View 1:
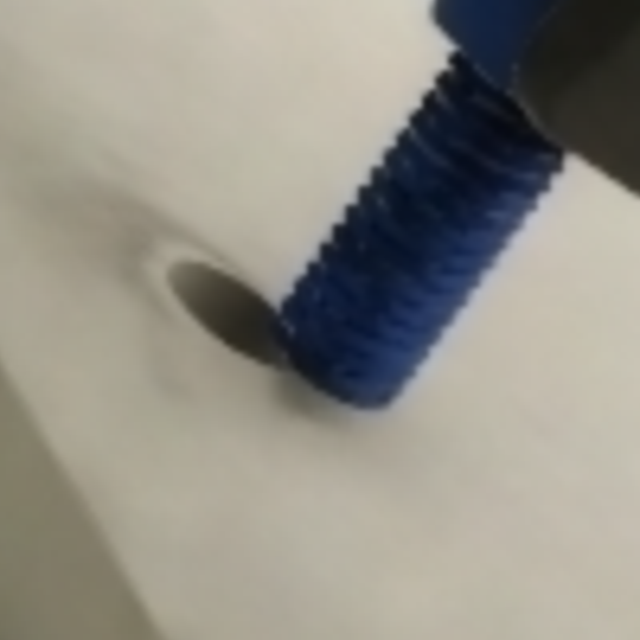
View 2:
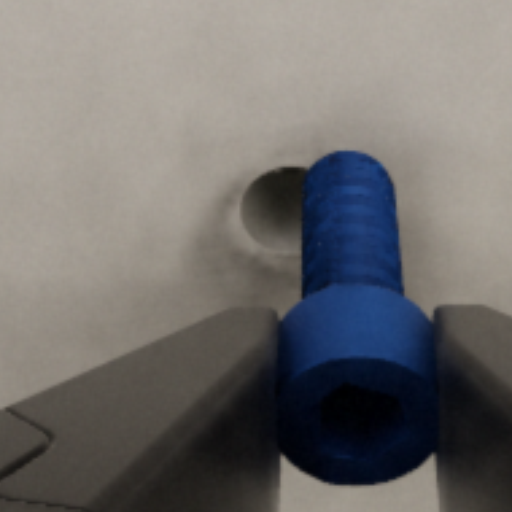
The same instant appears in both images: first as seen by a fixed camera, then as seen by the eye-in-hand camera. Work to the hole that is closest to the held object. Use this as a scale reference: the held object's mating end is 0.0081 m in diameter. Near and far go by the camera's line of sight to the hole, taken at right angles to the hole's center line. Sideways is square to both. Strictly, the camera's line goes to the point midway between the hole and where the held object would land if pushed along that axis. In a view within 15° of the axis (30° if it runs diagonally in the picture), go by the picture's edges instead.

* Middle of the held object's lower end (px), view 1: [329, 364]
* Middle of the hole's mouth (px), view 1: [237, 311]
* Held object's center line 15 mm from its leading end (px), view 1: [480, 148]
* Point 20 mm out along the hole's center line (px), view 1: [453, 32]
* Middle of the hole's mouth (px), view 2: [291, 211]
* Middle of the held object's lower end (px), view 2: [348, 188]
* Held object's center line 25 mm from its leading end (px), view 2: [356, 394]
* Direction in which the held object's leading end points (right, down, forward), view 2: [0.00, -0.46, 0.89]
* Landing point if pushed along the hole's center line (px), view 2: [347, 179]
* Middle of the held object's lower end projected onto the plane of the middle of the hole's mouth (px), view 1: [313, 384]
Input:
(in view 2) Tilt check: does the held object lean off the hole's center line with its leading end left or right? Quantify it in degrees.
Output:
Right, 0.8°
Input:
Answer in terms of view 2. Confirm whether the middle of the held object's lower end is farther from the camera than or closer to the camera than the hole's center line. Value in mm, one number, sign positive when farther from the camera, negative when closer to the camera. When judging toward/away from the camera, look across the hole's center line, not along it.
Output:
-3.1
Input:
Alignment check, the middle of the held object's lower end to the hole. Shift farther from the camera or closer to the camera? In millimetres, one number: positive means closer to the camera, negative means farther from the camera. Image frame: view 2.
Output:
-3.1
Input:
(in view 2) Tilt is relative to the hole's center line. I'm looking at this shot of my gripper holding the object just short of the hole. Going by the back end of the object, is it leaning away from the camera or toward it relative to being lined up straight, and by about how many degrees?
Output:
Away from the camera, 4.0°
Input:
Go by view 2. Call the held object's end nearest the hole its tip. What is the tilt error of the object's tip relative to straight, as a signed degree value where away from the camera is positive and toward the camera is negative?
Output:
-4.0°
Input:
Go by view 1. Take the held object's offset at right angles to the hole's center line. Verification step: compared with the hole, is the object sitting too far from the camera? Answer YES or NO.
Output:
NO
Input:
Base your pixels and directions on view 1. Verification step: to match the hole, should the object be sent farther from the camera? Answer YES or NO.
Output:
YES
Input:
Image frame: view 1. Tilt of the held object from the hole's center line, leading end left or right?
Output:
Right
